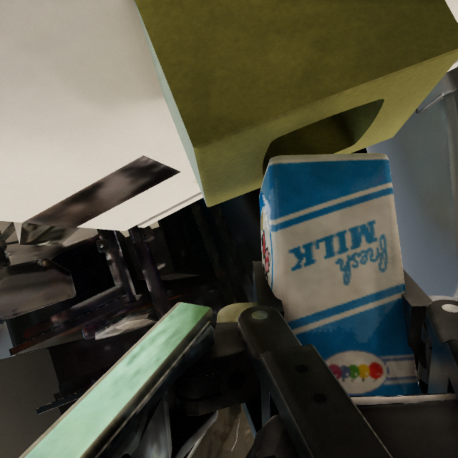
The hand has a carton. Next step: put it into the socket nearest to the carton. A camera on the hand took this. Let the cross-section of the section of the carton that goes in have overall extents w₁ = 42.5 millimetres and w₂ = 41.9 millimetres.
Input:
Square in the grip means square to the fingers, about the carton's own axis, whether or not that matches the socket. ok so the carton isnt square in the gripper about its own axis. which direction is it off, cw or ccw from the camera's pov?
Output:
cw
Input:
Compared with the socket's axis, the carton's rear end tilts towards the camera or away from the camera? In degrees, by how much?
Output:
Towards, 8°
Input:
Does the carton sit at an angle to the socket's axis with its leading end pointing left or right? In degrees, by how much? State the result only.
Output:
Right, 17°
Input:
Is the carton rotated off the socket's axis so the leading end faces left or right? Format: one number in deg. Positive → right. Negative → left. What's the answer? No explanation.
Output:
17
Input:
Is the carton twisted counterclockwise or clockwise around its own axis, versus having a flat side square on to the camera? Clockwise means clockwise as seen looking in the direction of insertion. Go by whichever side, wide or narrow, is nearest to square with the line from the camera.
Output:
Clockwise
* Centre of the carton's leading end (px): (316, 174)
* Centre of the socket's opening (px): (318, 142)
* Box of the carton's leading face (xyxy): [258, 150, 389, 193]
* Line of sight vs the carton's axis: 70°
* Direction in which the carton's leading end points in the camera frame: [-0.04, -0.97, 0.25]
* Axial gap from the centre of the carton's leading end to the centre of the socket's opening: 10.4 mm
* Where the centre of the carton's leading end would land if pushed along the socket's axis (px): (305, 148)
